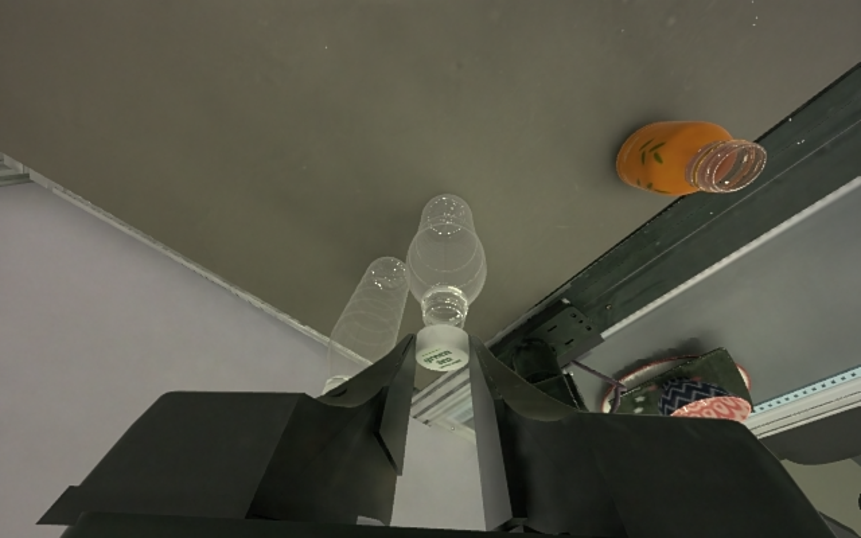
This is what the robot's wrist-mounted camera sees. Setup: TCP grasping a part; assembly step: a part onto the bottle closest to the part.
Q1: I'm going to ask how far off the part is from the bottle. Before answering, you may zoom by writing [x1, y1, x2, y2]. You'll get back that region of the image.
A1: [360, 250, 500, 390]
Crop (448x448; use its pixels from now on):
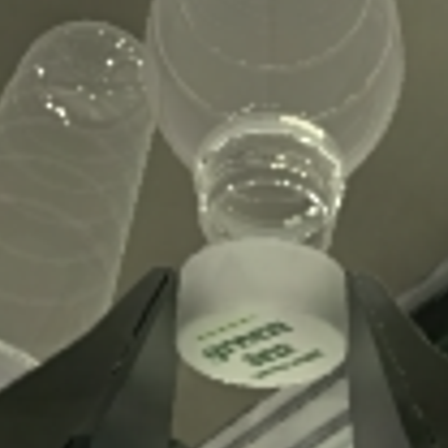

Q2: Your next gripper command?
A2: Swing the part's back end 14.7 degrees toward the camera, pivoting on its leading end. Move the part 0.7 mm right and 2.2 mm toward the camera. Then slide it straight on.

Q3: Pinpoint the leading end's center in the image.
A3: [262, 285]

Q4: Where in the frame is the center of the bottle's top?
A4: [267, 230]

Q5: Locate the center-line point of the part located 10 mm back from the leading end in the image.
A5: [261, 336]

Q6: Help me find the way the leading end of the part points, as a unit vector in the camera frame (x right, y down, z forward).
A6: [0.05, -0.69, 0.72]

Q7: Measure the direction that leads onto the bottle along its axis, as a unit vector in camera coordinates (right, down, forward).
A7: [0.06, -0.49, 0.87]

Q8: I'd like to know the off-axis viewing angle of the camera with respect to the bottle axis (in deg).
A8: 40.9 degrees

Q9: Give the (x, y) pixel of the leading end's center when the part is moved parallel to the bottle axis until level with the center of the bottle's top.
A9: [263, 238]

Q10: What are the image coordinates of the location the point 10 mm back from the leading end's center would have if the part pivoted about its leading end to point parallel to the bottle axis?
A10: [260, 327]
